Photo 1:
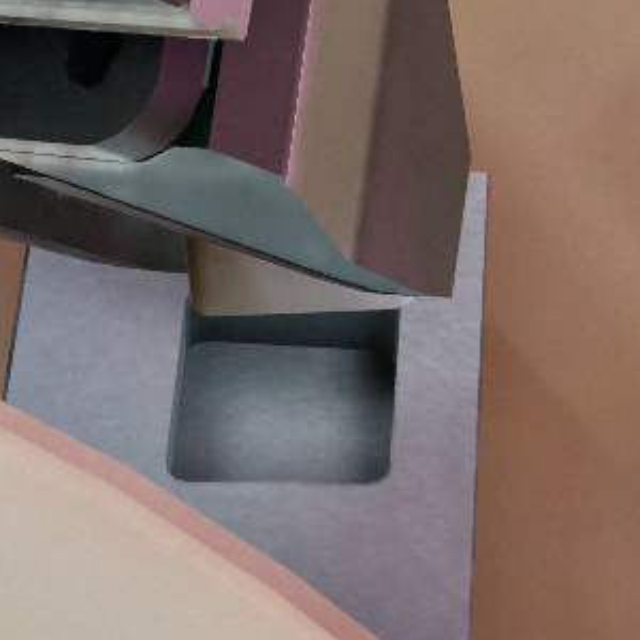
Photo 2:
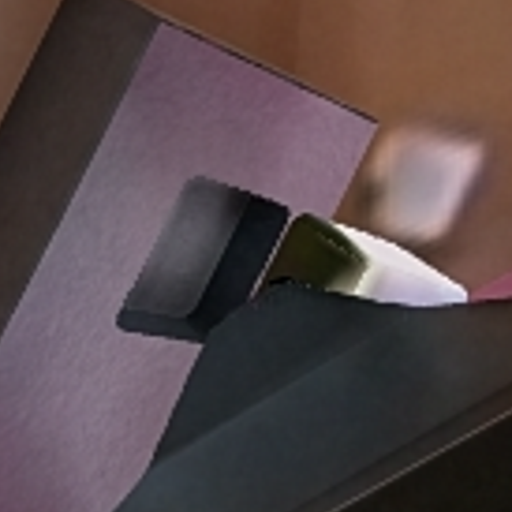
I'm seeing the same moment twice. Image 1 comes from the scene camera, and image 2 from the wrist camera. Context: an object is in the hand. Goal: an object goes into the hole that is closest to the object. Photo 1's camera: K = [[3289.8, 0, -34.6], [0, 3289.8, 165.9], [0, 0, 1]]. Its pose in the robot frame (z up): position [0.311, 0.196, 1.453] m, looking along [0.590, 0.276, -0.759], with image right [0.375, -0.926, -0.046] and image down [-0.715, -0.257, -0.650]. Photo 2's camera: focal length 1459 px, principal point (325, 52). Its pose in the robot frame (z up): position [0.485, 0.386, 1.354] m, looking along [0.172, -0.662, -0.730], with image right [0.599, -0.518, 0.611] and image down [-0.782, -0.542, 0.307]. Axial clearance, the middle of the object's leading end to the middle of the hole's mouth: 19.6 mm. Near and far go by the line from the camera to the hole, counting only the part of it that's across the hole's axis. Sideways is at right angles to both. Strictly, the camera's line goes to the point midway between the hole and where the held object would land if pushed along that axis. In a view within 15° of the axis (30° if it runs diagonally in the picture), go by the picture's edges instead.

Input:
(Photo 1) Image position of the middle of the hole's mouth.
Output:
(284, 384)
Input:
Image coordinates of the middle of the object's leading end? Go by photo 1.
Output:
(309, 219)
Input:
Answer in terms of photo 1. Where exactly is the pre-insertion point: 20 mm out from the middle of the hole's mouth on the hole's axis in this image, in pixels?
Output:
(291, 247)
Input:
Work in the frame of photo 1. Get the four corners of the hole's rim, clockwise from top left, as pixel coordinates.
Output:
(186, 278), (401, 294), (389, 496), (163, 478)
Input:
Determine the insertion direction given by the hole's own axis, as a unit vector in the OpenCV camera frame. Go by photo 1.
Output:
[0.05, 0.65, 0.76]
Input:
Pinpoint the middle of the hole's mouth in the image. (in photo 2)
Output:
(206, 266)
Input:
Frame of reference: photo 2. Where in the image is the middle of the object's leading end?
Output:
(312, 307)
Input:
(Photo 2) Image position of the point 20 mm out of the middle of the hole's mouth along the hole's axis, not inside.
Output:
(293, 332)
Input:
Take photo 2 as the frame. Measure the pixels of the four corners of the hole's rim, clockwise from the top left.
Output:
(191, 169), (294, 208), (220, 356), (111, 327)
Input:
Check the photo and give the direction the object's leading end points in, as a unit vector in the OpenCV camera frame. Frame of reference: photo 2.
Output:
[-0.57, -0.27, 0.78]
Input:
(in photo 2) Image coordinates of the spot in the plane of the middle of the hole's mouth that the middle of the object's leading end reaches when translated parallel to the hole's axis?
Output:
(225, 244)
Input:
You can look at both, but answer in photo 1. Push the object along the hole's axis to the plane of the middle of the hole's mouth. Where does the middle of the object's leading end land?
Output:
(302, 354)
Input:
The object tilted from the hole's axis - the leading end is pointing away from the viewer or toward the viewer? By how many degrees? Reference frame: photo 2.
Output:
4° away
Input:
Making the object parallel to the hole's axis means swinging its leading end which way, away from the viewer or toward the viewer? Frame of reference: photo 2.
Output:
Toward
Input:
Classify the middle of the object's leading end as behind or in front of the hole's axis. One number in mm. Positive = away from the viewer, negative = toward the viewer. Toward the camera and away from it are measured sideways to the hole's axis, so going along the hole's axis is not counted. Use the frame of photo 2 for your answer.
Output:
+1
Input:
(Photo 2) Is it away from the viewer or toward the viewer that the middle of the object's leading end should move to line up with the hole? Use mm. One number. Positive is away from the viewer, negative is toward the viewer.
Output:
-1
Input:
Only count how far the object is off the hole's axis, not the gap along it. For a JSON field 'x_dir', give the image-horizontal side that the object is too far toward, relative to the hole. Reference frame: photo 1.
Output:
right
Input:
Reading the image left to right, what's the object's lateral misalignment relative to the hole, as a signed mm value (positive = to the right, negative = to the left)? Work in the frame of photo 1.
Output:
+1 mm
